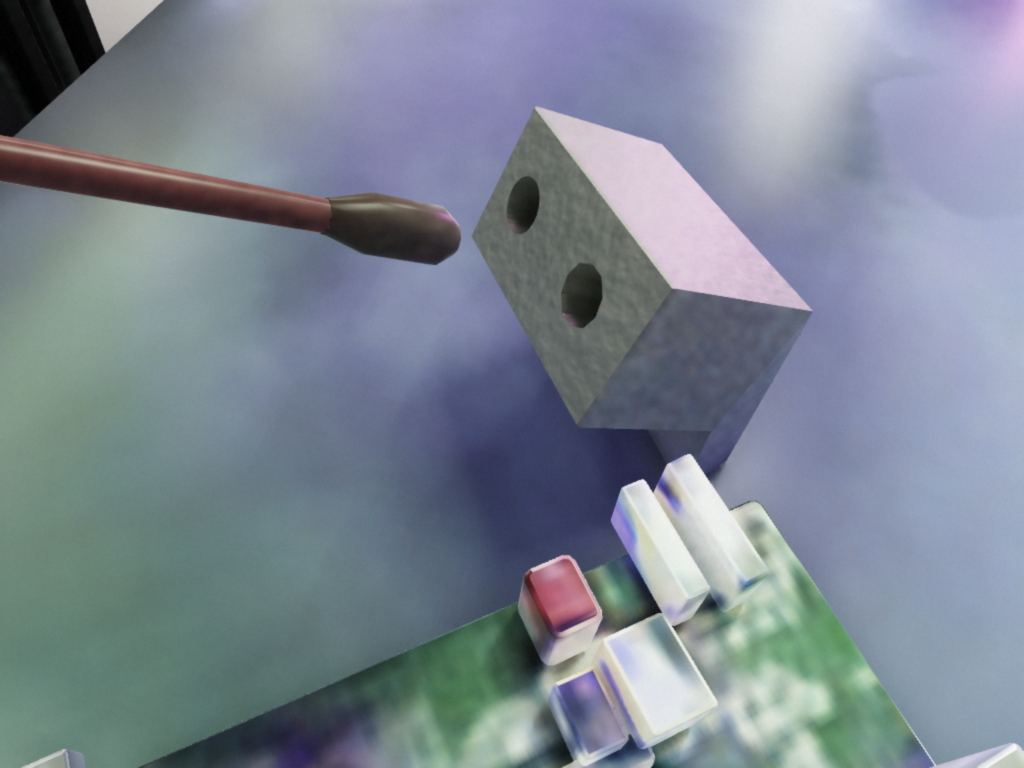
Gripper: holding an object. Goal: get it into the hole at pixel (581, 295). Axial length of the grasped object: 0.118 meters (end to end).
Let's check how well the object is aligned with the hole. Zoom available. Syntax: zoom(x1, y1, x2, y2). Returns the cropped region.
zoom(90, 0, 690, 600)
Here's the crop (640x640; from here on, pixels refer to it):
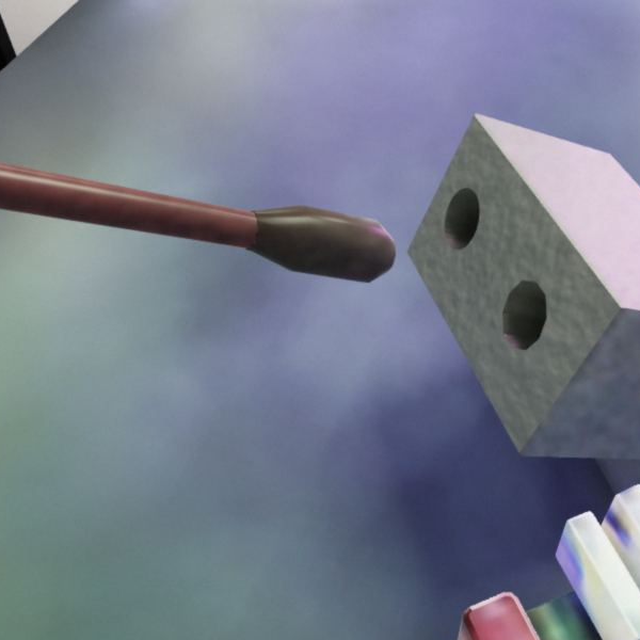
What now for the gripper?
Move the object 5.8 mm down in the image and 8.3 mm farther from the camera. Then guide it straight in.
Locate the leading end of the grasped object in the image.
(387, 254)
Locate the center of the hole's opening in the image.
(523, 315)
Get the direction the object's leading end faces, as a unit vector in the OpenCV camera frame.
[0.83, 0.05, 0.55]
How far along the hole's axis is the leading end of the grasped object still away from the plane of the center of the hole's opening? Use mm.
32.4 mm
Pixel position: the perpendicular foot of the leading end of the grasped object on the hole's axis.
(355, 290)
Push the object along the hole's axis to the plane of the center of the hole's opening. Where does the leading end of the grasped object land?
(561, 285)
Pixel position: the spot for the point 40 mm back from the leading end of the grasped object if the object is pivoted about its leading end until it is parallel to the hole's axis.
(83, 201)
